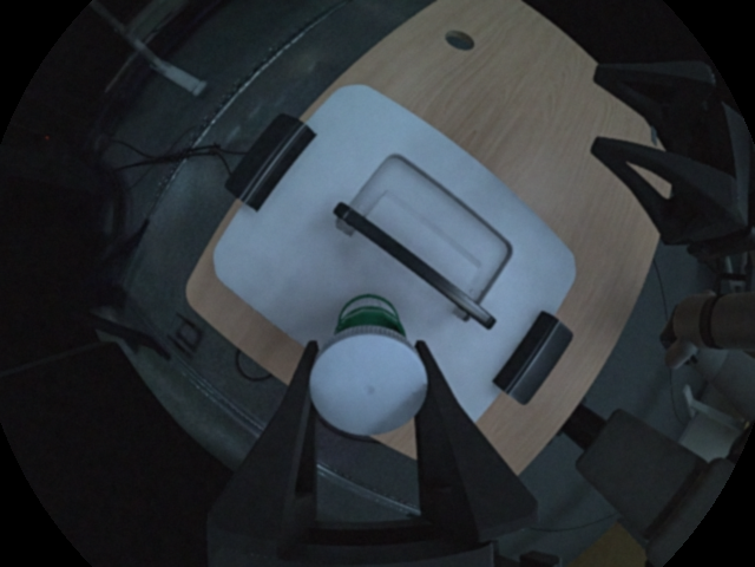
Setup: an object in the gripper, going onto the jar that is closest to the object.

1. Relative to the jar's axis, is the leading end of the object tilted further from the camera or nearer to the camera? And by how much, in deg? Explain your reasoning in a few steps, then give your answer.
If it were straight, the object would be seen about 24° from end-on
It's seen about 27° from end-on
Its tail end leans 27 - 24 = 3° further from the camera, so its leading end points nearer to the camera
Final answer: 3° nearer
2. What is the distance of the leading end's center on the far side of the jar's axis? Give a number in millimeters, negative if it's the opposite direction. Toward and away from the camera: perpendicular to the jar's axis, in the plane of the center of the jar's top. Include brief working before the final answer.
Leading end at (367,378), jar at (370,348)
Gap along the axis ≈ 28.2 mm
Pushed straight on, it lands at (367,353)
Its miss has a component of 5.3 px further from the camera
Scale that way ≈ 2.03 px/mm
Offset = 5.3 / 2.03 = 2.6 mm
Final answer: 2.6
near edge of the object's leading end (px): (365,325)
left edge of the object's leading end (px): (312,379)
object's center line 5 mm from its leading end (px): (368,384)
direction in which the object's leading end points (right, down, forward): [-0.06, -0.13, 0.99]
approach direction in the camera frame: [-0.04, -0.08, 1.00]
